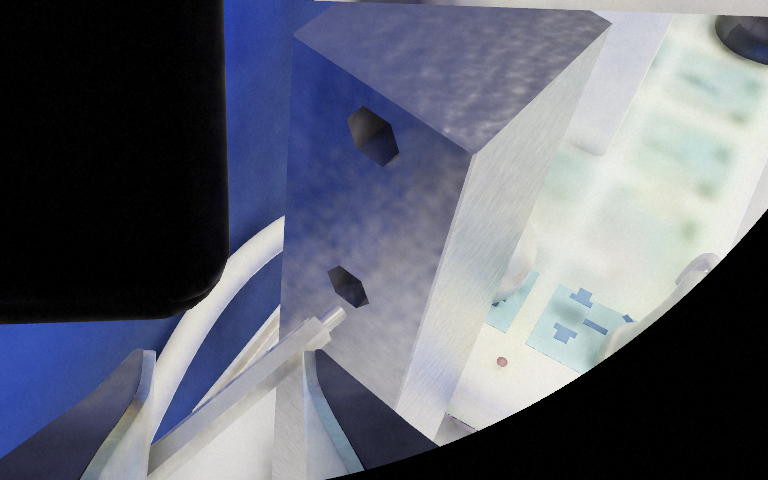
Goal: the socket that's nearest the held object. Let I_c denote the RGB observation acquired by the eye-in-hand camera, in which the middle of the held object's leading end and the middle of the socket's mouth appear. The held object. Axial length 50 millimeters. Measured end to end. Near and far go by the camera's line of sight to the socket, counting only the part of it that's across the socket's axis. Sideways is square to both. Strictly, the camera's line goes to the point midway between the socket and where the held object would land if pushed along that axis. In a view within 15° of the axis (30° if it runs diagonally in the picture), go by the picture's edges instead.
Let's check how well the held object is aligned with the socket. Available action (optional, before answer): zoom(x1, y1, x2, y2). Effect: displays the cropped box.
zoom(170, 220, 430, 480)
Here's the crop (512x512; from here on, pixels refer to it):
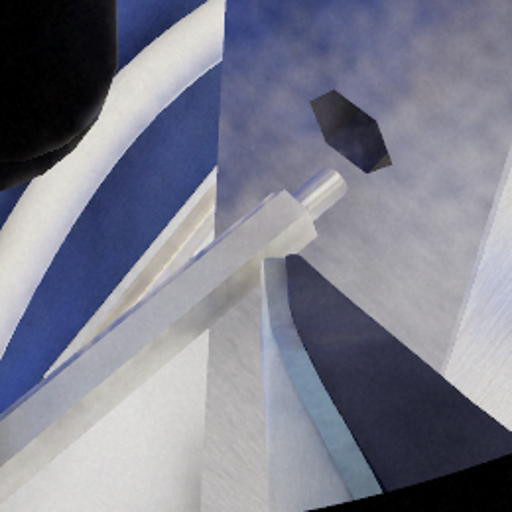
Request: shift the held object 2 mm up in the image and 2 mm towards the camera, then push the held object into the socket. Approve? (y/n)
No. That move goes the wrong way. Tilt the held object's back end 4° down in the image, pivoting on its leading end. Move the held object 2 mm up in the image and 2 mm away from the camera. Then guide it straight in.
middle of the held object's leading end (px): (336, 179)
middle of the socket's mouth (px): (350, 132)
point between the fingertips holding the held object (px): (99, 286)
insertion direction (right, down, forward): [0.62, -0.59, 0.52]
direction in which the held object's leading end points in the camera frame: [0.67, -0.54, 0.51]
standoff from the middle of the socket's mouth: 5 mm
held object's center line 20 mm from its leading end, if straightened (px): (173, 340)
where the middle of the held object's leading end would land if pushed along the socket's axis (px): (375, 140)
